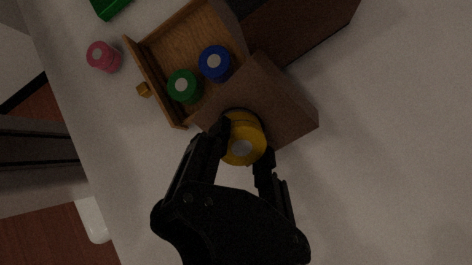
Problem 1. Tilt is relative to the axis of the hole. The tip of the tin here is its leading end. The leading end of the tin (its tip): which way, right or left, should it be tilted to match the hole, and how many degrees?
Right, 18°

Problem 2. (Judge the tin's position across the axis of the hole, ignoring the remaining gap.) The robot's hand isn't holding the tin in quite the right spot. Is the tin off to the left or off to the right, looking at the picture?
It's off to the left.

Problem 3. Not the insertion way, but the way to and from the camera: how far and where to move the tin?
4.1 mm farther from the camera

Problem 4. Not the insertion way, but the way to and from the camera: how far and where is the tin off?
4.1 mm too close to the camera

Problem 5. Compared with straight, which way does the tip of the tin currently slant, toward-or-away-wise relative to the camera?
Away from the camera
